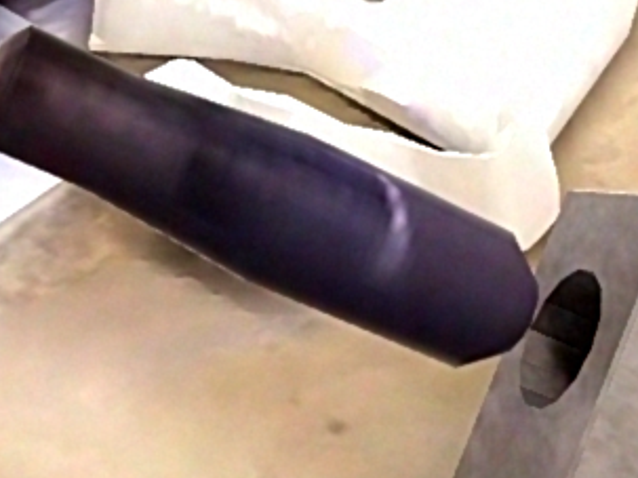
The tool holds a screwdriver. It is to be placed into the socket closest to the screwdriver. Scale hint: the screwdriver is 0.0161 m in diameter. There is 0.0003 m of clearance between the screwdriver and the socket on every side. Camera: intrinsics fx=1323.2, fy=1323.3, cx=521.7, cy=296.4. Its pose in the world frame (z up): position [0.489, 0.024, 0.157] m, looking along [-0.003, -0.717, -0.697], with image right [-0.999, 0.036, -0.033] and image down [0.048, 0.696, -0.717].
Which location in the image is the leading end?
(513, 314)

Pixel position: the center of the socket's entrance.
(559, 338)

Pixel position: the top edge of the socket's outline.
(588, 268)

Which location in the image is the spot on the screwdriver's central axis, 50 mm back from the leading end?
(67, 112)

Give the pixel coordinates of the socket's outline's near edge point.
(590, 351)

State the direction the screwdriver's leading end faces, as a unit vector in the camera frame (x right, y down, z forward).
[0.81, 0.37, 0.44]

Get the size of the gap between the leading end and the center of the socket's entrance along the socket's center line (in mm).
6 mm

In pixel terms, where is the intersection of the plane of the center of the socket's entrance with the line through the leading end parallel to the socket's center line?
(560, 334)

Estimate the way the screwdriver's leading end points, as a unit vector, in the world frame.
[-0.80, -0.03, -0.60]

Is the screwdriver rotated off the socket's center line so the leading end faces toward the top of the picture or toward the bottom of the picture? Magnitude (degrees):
Down, 1 degree

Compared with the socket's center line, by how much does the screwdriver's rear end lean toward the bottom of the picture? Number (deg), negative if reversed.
-1

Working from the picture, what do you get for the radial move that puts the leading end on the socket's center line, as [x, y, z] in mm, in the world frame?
[0.2, 0.3, -0.3]
